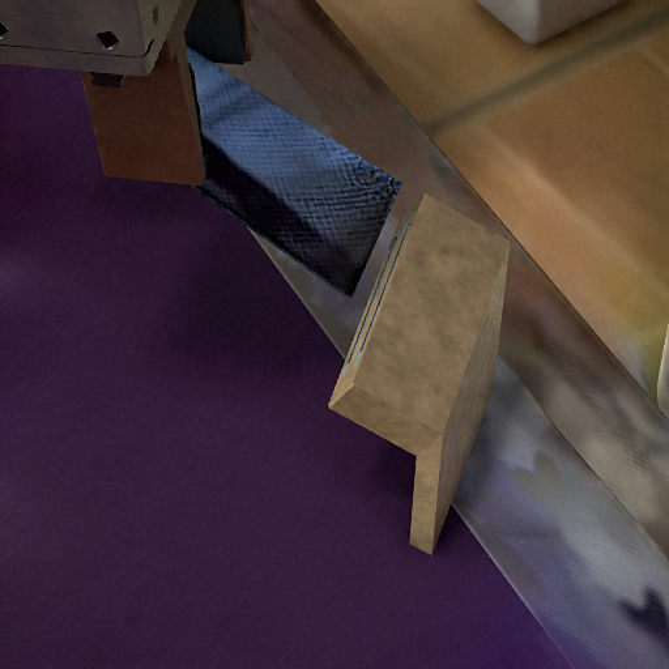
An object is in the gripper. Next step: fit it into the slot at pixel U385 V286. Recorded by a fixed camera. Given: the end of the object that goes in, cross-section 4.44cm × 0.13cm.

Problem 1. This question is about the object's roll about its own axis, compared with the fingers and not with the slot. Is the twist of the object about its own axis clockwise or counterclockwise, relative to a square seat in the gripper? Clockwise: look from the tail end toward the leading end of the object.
clockwise

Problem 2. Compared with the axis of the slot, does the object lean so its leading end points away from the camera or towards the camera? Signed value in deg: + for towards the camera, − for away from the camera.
-4

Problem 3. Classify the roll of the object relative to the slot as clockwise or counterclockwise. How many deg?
2° counterclockwise

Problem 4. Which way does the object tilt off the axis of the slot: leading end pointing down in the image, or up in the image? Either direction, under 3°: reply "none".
down

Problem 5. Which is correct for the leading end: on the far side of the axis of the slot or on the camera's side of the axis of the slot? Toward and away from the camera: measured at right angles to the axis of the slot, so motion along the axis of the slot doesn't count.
far side

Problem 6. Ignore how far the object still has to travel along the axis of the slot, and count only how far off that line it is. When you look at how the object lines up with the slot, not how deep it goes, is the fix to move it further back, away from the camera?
No

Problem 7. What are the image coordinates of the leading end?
(378, 241)

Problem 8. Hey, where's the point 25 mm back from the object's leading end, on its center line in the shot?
(305, 192)

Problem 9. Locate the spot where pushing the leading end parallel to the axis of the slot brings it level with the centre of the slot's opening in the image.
(388, 247)

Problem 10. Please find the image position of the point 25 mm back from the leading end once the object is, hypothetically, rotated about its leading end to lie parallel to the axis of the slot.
(301, 197)
